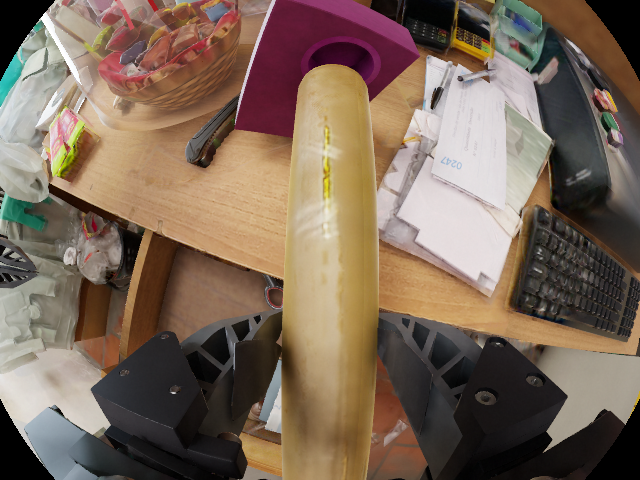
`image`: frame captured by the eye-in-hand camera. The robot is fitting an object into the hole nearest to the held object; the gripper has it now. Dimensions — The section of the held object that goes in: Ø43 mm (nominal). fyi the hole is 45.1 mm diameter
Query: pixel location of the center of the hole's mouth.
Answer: (341, 67)

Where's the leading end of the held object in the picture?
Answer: (332, 88)

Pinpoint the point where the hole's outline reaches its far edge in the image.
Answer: (342, 88)

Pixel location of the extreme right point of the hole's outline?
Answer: (374, 65)

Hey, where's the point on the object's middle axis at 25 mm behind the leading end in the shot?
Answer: (333, 116)

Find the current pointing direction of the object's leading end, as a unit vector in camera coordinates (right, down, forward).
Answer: [0.03, -0.98, 0.20]

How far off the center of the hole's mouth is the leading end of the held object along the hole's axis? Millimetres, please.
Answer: 22 mm

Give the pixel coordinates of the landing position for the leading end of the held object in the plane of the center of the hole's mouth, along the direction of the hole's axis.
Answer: (331, 66)

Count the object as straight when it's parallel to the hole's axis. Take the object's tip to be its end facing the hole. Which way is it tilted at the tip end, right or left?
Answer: right

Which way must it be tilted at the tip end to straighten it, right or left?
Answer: left

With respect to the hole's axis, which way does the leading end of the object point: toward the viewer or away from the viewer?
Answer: away

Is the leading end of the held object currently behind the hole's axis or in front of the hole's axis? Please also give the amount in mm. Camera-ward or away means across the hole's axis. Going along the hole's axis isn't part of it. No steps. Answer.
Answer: 1 mm in front
